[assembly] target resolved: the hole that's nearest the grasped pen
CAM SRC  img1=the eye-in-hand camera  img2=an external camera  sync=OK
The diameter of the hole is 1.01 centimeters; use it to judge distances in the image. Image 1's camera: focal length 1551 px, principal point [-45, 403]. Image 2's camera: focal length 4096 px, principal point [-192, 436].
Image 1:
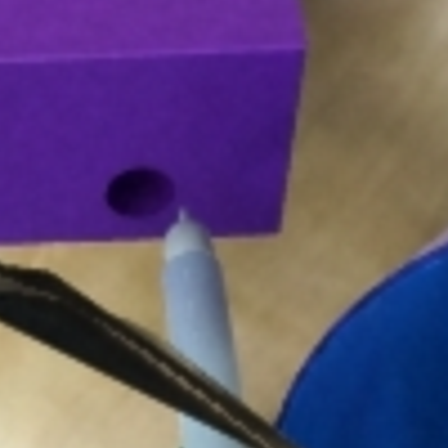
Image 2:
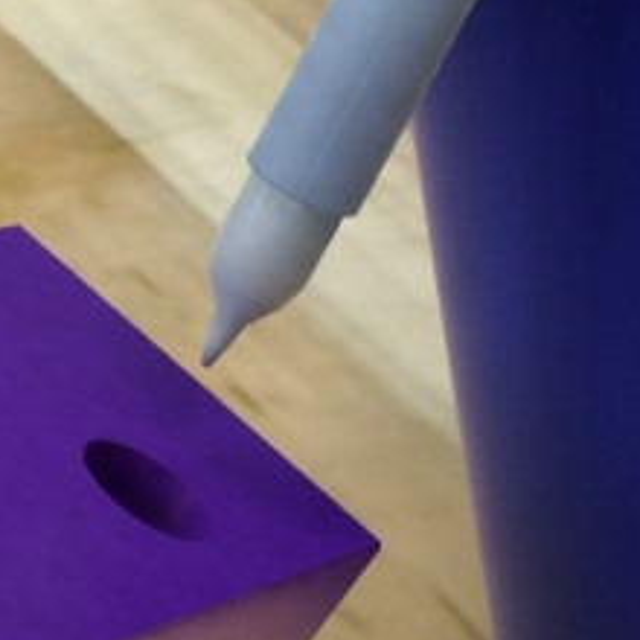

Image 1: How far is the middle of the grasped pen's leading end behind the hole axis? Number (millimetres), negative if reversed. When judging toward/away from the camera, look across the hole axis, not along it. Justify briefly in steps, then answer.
Image 1: leading end at [183, 209], hole at [140, 193]
Image 2: leading end at [204, 365], hole at [148, 490]
Let g be the gap along the axis, d the offset away from image 1's camera, and s the offset to the right in image 1
s ≈ 5.8 mm
In image 1 it looks 2.9 mm out along the axis: 0.7 g + 0.71 d - 0.01 s = 2.9
In image 2 it looks 8.9 mm out along the axis: 0.93 g - 0.06 d + 0.37 s = 8.9
Solving: g = 7.1 mm, d = -2.8 mm
Final answer: -2.8
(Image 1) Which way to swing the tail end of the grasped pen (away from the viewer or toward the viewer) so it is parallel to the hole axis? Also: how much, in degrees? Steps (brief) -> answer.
If it were straight, the grasped pen would be seen about 46° from end-on
It's seen about 38° from end-on
Its tail end leans 46 - 38 = 8° toward the viewer, so its leading end points away from the viewer
Final answer: 8° away
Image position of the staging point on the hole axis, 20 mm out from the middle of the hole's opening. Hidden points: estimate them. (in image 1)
[149, 296]
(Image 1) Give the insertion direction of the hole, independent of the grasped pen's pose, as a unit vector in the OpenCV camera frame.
[0.01, -0.79, 0.61]
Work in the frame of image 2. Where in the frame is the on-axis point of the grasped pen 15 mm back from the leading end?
[309, 171]
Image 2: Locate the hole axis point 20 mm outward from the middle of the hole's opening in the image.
[320, 253]
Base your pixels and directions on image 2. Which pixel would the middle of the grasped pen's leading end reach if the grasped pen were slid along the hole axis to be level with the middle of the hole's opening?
[146, 446]
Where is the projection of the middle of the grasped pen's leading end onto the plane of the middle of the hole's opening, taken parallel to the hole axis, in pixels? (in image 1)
[179, 174]
